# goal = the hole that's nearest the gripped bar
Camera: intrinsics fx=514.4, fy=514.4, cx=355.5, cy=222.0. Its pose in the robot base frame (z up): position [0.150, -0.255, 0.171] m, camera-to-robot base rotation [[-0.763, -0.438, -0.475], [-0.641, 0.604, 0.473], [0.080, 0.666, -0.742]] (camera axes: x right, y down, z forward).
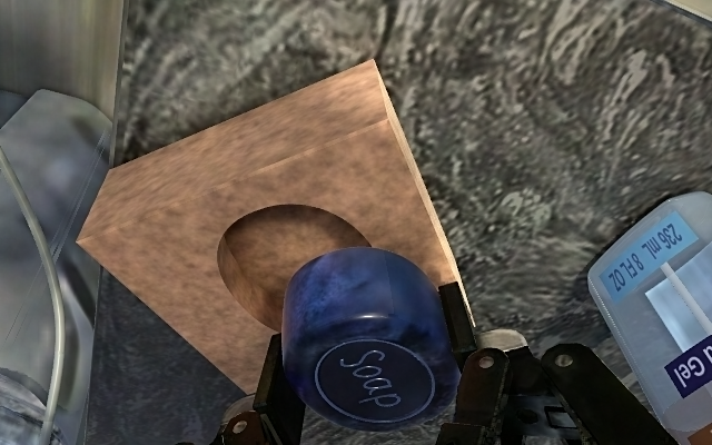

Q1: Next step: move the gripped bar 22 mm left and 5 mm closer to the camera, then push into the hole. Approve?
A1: Yes. It's already straight, so go ahead.
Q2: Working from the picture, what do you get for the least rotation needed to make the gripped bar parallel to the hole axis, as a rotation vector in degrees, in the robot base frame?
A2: [0, 0, 0]
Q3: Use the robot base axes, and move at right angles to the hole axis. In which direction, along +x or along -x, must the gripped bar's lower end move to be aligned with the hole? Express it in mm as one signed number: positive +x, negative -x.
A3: +20
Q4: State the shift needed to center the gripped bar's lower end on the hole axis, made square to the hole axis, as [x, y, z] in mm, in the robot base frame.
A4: [19.5, 10.5, 0.0]
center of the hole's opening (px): [306, 280]
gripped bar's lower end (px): [367, 313]
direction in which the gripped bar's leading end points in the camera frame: [-0.09, -0.67, 0.74]
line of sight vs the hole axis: 48.2°
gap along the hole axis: 13 mm
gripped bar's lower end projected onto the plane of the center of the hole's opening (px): [364, 285]
